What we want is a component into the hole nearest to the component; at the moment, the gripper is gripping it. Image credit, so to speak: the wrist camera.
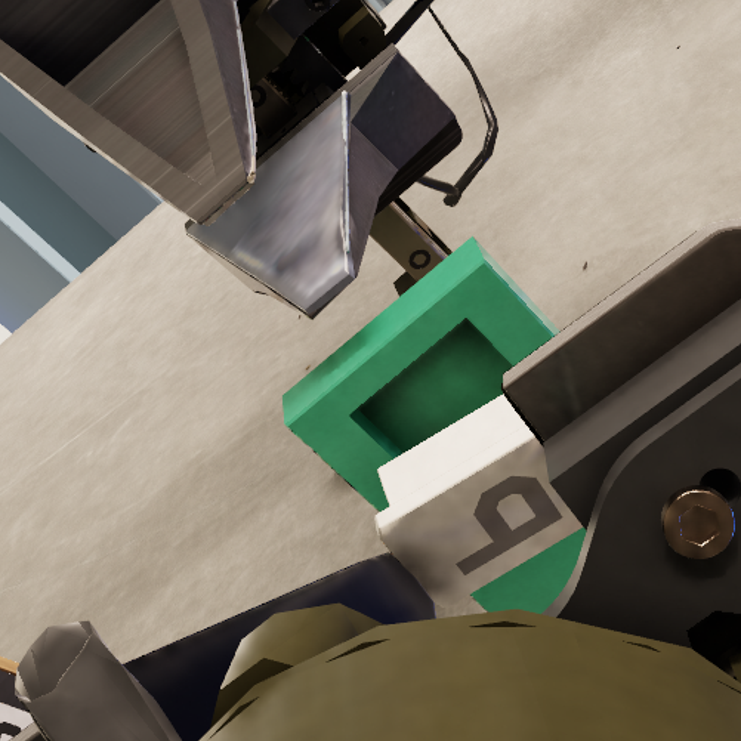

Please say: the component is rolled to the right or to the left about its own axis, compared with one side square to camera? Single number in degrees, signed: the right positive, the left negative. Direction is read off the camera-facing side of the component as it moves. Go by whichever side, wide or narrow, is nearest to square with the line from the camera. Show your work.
Across its leading end, its midline runs from x=409, y=510 to x=538, y=433
Square to the camera, that would run from x=405, y=503 to x=542, y=441
So it's rolled about 9° to the left
Final answer: -9

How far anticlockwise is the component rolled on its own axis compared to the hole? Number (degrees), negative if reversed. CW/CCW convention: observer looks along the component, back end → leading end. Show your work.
Across its leading end, its midline runs from x=409, y=510 to x=538, y=433
Matched to the hole, that would run from x=416, y=517 to x=531, y=426
So it's rolled about 10° clockwise
Final answer: -10

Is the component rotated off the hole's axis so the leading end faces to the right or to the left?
Left

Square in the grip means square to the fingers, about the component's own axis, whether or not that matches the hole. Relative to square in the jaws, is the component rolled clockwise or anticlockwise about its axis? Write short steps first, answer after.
Across its leading end, its midline runs from x=409, y=510 to x=538, y=433
Square in the fingers, that would run from x=414, y=515 to x=534, y=428
So it's rolled about 7° clockwise
Final answer: Clockwise

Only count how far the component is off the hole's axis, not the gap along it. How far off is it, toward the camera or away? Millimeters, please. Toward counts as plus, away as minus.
+3.6 mm

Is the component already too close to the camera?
Yes

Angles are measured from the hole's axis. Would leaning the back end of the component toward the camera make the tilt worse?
No

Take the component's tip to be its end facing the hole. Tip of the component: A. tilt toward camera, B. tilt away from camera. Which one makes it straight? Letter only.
B

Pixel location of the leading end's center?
x=473, y=472

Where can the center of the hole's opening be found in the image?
x=454, y=413

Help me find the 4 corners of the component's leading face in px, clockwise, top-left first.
x=376, y=468, x=509, y=389, x=565, y=475, x=440, y=549

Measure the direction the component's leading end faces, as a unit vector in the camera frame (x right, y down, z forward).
[-0.27, -0.49, 0.82]

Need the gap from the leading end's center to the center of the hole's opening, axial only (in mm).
24.3 mm

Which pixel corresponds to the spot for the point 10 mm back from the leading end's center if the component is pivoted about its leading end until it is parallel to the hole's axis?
x=486, y=508
